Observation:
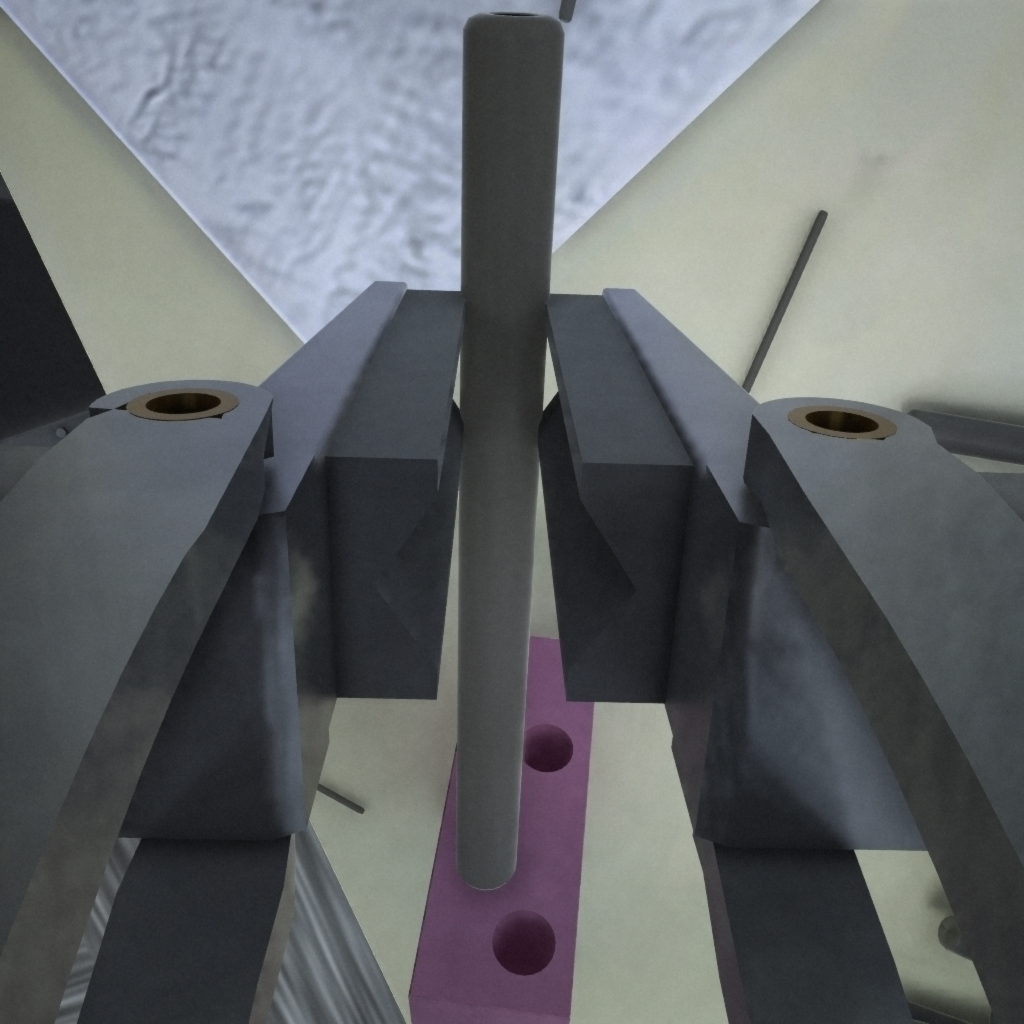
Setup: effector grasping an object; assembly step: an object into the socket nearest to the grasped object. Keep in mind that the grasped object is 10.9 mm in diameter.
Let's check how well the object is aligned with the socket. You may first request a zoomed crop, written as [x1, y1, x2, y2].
[270, 654, 640, 1024]
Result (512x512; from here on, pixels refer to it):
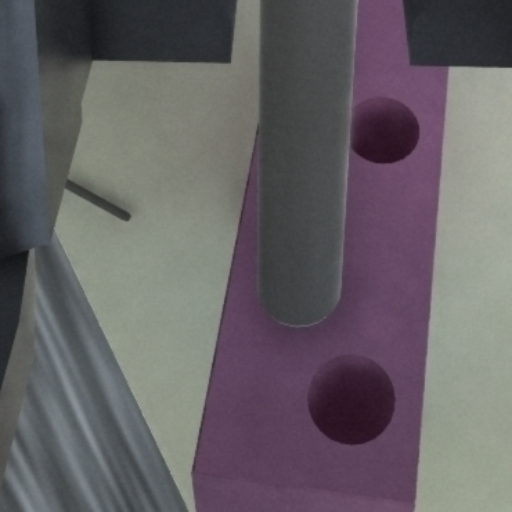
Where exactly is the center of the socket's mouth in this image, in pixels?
(351, 398)
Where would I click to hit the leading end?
(298, 297)
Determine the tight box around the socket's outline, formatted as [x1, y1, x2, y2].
[307, 354, 395, 445]
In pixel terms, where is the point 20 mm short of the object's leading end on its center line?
(302, 190)
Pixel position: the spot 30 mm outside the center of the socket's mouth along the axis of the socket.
(362, 309)
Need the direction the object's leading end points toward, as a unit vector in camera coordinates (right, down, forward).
[-0.04, 0.86, 0.52]
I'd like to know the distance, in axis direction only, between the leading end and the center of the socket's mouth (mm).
23
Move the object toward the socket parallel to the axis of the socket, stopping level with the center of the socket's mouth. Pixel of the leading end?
(295, 365)
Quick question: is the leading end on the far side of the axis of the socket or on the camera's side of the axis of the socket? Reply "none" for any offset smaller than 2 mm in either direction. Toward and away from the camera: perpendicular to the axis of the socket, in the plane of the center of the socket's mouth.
far side
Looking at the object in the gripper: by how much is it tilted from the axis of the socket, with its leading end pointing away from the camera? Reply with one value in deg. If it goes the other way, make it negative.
-14
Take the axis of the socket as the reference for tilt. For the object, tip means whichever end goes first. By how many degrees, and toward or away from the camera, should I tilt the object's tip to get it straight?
14 degrees, away from the camera.
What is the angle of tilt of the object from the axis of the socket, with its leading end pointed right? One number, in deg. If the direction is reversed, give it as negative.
1
